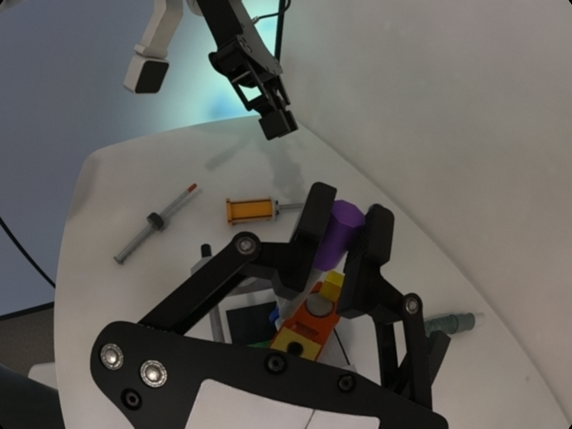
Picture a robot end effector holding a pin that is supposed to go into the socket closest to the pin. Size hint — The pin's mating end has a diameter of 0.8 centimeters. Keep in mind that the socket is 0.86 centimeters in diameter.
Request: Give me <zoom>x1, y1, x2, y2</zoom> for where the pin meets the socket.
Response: <zoom>220, 260, 330, 370</zoom>
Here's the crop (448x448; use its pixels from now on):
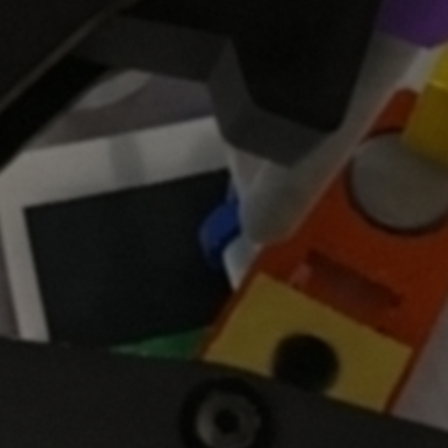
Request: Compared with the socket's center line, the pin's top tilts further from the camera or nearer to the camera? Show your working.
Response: If it were straight, the pin would be seen about 23° from end-on
It's seen about 30° from end-on
Its top leans 30 - 23 = 7° further from the camera, so its bottom points nearer to the camera
Answer: further
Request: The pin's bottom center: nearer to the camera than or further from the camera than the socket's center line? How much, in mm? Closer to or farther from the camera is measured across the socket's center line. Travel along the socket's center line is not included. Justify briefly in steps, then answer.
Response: Bottom at (260, 228), socket at (304, 365)
Gap along the axis ≈ 7.6 mm
Pushed straight in, it lands at (255, 248)
Its miss has a component of 96.2 px further from the camera
Scale that way ≈ 6.71 px/mm
Offset = 96.2 / 6.71 = 14.3 mm
Answer: 14.3 mm further
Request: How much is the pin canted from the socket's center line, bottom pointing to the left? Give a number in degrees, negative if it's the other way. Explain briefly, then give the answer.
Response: Bottom at (260, 228)
50 mm back along its center line: (402, 6)
If it were straight, that would be at (306, 22)
The difference has a component of 85.6 px to the right
At about 10.58 px/mm, that's 85.6 / 10.58 = 8.1 mm
Its top leans asin(8.1 / 50) = 9° that way, so its bottom points to the left
Answer: 9
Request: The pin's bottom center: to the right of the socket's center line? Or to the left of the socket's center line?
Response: left
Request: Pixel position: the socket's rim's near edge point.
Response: (294, 394)
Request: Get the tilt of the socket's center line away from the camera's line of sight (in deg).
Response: 16
